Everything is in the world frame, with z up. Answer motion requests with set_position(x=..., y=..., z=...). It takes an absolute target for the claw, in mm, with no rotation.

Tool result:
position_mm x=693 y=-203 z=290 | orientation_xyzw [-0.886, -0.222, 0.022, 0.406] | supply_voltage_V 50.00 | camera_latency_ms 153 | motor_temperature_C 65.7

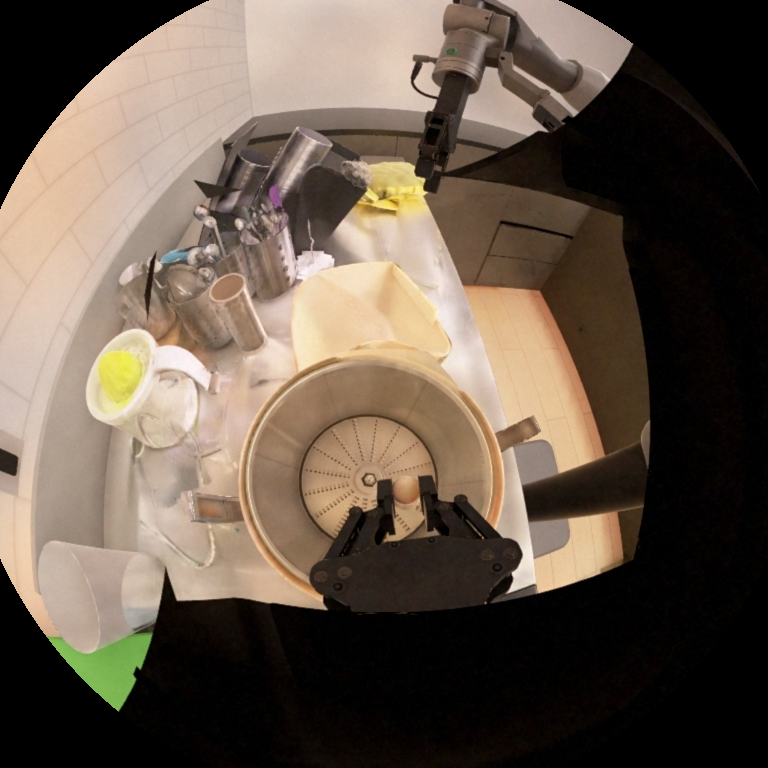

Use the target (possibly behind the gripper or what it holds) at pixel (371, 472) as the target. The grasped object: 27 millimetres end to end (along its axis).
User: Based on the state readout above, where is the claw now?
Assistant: x=693 y=-203 z=290
